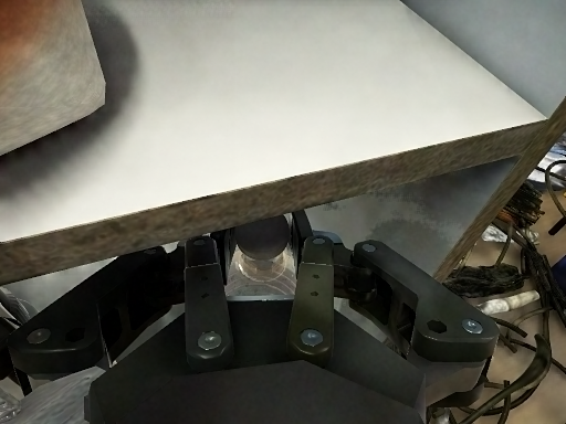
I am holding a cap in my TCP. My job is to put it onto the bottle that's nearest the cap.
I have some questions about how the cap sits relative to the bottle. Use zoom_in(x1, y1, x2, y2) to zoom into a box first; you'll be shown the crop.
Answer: zoom_in(190, 170, 310, 290)
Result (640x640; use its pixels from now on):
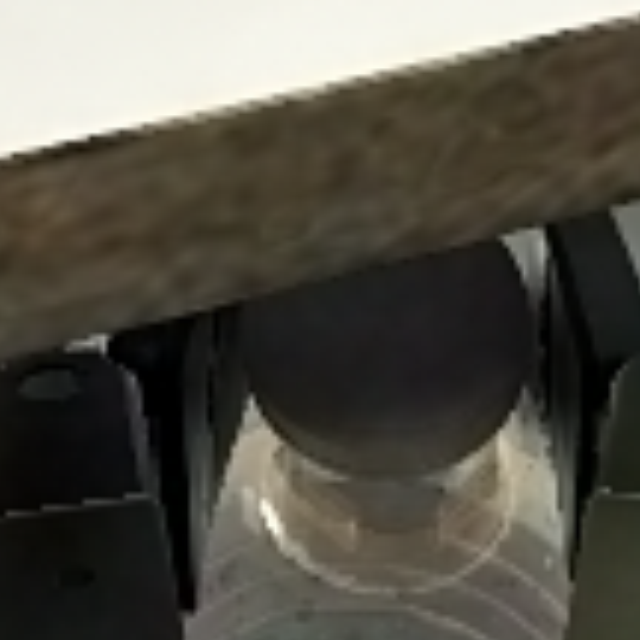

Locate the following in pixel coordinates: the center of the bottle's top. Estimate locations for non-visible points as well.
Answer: [392, 431]

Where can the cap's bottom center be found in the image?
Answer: [387, 349]

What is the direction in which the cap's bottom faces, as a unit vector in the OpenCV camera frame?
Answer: [-0.03, 0.43, 0.90]

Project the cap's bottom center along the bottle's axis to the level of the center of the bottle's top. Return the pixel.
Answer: [382, 408]

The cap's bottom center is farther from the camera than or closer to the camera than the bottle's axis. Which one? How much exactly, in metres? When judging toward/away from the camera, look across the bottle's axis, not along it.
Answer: 0.0026 m farther

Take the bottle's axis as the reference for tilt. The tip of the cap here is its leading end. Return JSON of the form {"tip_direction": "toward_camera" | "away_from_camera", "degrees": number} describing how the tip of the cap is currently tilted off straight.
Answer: {"tip_direction": "away_from_camera", "degrees": 14}

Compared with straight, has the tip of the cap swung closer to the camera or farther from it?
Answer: farther
